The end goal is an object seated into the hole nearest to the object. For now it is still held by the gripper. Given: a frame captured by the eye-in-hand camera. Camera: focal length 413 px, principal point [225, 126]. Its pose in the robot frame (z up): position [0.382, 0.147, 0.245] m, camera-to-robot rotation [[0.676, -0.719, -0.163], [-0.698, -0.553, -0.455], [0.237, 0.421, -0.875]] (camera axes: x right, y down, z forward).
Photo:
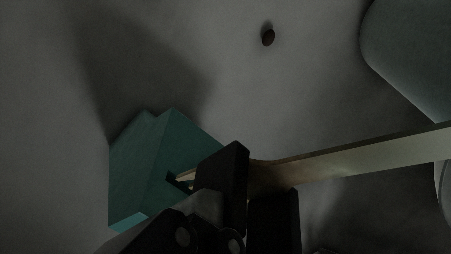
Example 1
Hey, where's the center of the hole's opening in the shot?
[193, 192]

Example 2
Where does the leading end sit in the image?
[196, 190]

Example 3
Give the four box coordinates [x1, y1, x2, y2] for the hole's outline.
[165, 169, 218, 213]

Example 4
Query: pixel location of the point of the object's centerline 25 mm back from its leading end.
[235, 182]

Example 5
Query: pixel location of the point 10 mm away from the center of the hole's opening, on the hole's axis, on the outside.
[207, 185]

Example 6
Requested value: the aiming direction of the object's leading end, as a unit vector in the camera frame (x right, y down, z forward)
[-0.69, 0.23, 0.69]

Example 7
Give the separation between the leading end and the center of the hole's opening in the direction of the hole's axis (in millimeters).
5

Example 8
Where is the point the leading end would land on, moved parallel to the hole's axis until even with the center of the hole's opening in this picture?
[189, 194]

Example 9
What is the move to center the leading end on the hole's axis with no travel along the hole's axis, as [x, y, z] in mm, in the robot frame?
[1.1, -1.9, -1.8]

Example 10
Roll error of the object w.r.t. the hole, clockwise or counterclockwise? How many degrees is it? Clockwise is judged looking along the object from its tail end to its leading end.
1.3° counterclockwise

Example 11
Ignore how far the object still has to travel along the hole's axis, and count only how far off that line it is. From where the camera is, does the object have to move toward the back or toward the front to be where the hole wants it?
back

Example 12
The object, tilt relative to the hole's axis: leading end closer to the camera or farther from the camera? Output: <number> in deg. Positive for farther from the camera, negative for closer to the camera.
6.5

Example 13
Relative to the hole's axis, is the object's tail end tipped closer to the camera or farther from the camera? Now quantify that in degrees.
6.5° closer

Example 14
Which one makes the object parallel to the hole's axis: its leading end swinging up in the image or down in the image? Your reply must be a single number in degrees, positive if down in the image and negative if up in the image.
8.7

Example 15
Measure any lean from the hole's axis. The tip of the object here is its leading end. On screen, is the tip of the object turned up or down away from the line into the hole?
up

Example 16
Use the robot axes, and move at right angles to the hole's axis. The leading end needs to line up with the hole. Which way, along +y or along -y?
-y

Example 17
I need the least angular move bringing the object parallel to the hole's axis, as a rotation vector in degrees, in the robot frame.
[-1, 11, 2]

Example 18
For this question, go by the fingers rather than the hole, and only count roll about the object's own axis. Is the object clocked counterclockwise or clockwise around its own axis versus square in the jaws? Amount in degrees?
1.3° counterclockwise
